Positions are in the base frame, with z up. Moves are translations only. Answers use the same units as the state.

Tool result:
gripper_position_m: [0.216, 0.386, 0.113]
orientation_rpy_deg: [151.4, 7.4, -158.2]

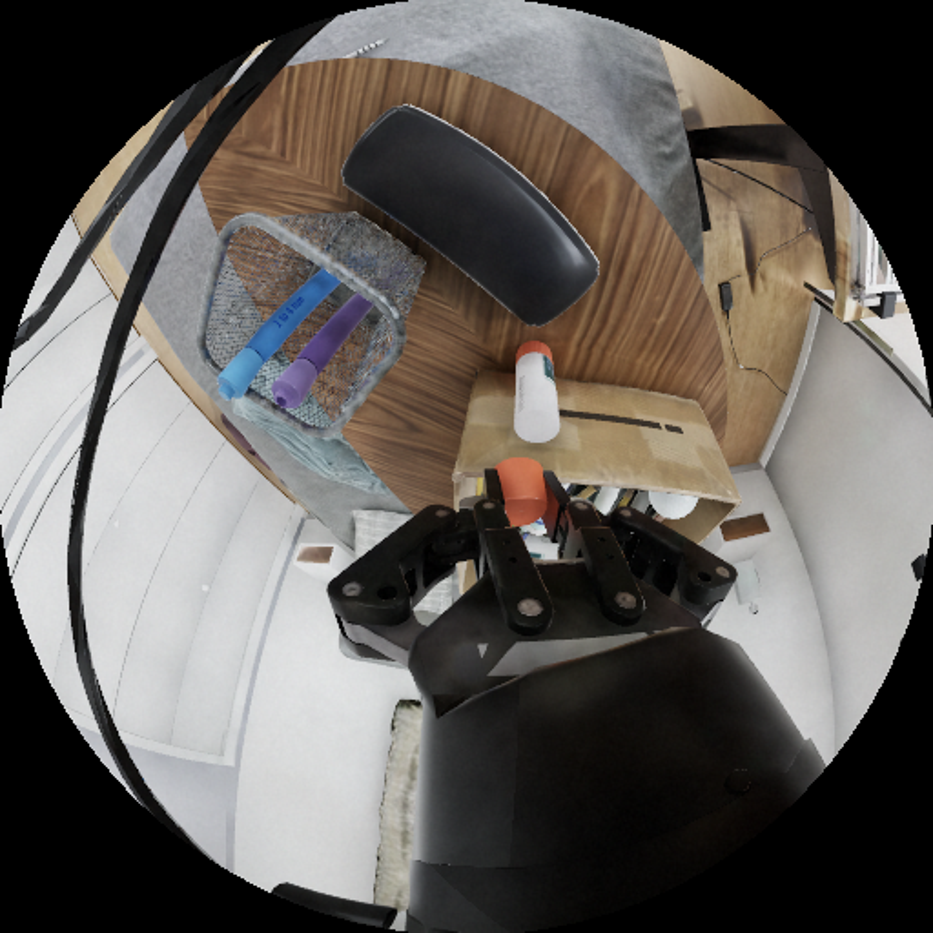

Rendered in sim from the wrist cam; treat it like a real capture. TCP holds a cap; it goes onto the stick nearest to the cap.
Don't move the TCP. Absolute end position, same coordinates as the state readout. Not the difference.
[0.216, 0.386, 0.113]
